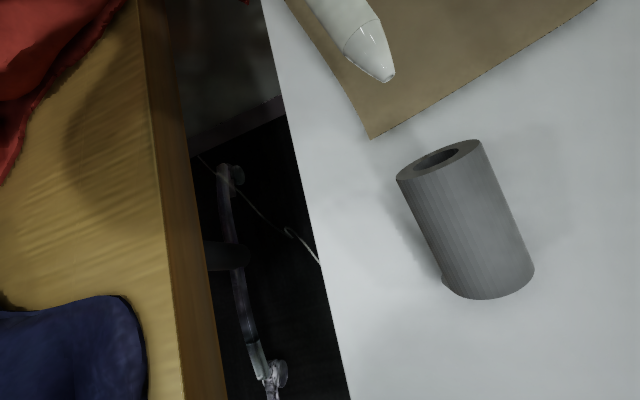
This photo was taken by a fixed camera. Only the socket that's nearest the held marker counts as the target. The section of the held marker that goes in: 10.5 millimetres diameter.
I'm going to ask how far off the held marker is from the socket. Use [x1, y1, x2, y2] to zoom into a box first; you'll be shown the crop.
[250, 0, 560, 310]
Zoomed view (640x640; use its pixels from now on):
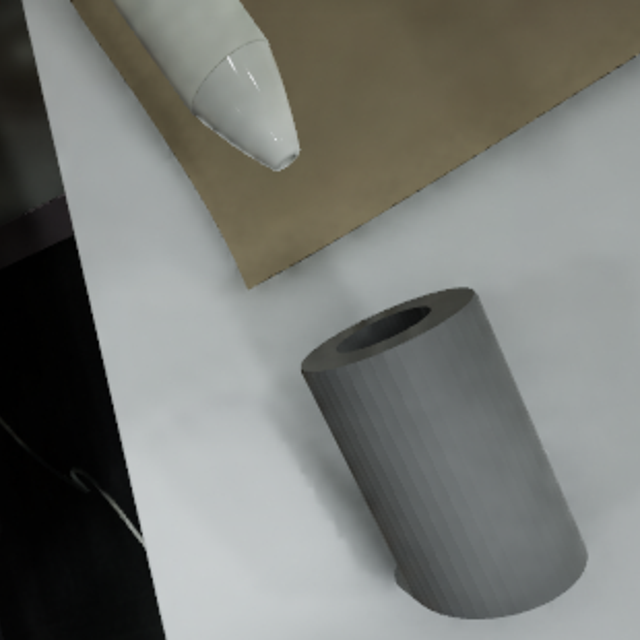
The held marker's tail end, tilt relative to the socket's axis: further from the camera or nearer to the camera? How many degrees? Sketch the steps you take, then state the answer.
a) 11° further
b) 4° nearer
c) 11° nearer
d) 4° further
If it were straight, the held marker would be seen about 94° from end-on
It's seen about 105° from end-on
Its tail end leans 105 - 94 = 11° further from the camera, so its leading end points nearer to the camera
=> a
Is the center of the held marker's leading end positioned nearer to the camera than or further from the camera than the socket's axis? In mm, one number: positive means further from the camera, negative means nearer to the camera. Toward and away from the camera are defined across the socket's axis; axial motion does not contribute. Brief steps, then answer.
Leading end at [287, 161], socket at [381, 329]
Gap along the axis ≈ 23.1 mm
Pushed straight in, it lands at [376, 349]
Its miss has a component of 16.2 px nearer to the camera
Scale that way ≈ 1.9 px/mm
Offset = 16.2 / 1.9 = 8.5 mm
=> -8.5
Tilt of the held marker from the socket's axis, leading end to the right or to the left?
Right
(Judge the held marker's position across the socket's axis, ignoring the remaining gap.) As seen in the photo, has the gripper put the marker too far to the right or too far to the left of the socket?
It has put it too far to the left.
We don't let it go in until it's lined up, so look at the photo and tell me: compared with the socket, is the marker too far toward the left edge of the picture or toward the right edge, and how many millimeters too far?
Toward the left edge, 1.5 mm
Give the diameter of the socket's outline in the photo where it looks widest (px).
103
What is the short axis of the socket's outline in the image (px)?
21
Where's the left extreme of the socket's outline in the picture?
[335, 350]
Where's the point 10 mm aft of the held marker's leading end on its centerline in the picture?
[235, 88]
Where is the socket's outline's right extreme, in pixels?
[430, 307]
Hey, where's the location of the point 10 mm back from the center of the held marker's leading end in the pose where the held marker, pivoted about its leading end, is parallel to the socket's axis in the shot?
[246, 72]
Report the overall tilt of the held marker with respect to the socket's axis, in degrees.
14
